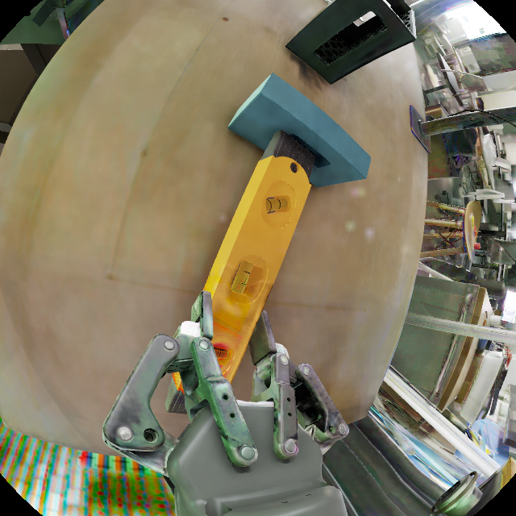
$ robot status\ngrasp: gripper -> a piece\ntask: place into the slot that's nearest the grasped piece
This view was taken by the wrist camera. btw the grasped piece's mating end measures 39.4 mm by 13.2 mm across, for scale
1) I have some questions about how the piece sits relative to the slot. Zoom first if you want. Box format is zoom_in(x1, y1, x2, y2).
zoom_in(150, 80, 420, 350)
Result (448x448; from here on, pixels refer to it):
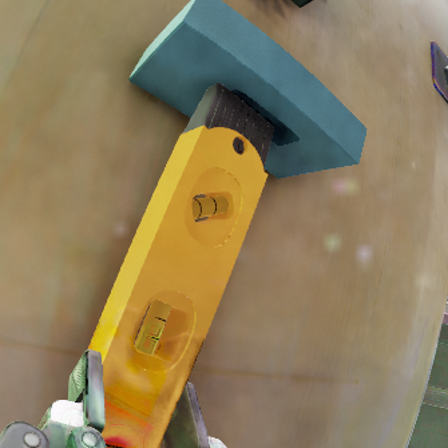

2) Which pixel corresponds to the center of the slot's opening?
(259, 119)

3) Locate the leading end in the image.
(242, 107)

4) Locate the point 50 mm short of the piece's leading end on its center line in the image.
(207, 191)

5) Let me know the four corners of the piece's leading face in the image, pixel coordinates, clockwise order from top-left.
(207, 86), (219, 80), (275, 127), (263, 131)

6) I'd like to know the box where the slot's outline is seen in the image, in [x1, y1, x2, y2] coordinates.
[215, 87, 302, 146]

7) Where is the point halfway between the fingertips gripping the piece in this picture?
(133, 377)

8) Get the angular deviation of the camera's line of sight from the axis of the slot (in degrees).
56.9°

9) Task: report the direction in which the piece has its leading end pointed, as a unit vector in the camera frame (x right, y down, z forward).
[0.37, -0.92, 0.08]

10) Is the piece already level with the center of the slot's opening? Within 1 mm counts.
Yes

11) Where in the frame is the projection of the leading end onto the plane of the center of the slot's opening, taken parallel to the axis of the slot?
(242, 107)

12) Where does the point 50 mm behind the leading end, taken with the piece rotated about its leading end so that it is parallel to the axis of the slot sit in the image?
(207, 191)

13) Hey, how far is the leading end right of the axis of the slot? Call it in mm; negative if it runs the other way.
-10.1

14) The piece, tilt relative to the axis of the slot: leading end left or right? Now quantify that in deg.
Right, 0.1°

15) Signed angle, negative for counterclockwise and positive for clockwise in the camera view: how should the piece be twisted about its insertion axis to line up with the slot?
-4.4°

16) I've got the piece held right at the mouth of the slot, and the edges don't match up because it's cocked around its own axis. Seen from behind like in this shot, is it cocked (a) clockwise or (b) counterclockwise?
a

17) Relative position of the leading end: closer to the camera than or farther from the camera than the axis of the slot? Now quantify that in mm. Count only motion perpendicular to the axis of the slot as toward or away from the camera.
Closer, 4.6 mm

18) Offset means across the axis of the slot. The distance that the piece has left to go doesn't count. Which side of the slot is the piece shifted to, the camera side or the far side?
The camera side, 4.6 mm.

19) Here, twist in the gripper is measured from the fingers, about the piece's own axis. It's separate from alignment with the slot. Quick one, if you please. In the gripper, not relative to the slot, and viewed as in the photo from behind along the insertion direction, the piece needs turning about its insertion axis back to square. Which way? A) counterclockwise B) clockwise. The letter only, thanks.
A

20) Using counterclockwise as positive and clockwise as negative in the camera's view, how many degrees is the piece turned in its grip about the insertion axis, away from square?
-5.3°
